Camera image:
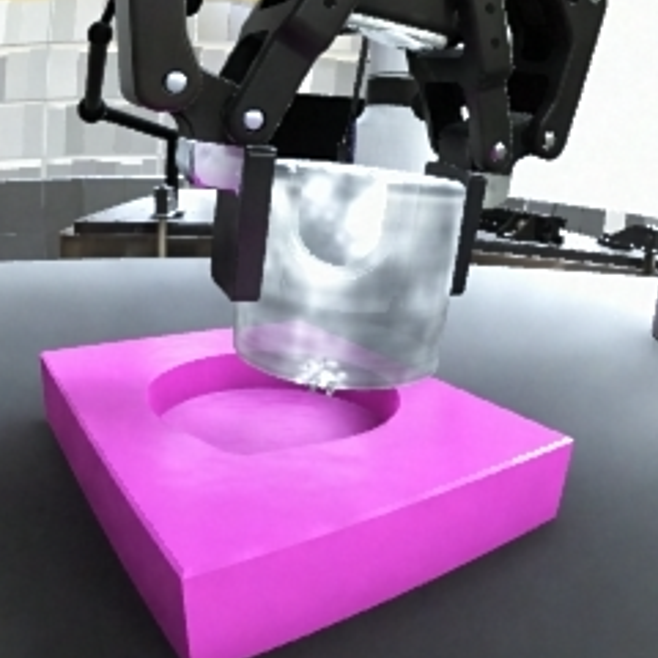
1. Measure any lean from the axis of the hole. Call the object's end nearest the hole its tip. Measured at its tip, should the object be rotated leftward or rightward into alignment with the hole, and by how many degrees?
Rightward, 3°
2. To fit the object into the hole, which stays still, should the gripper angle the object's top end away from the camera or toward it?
Angle the top end 3 degrees away from the camera.
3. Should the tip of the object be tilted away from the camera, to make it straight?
No
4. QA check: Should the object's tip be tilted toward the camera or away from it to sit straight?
The tip should be tilted 3° toward the camera.
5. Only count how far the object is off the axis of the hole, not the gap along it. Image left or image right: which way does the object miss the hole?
Image right
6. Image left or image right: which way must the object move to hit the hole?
Image left
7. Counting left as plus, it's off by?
-15.8 mm
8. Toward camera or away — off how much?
28.0 mm away from the camera.
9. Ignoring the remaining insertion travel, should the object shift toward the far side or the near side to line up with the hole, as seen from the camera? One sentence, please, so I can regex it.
It should shift toward the near side.
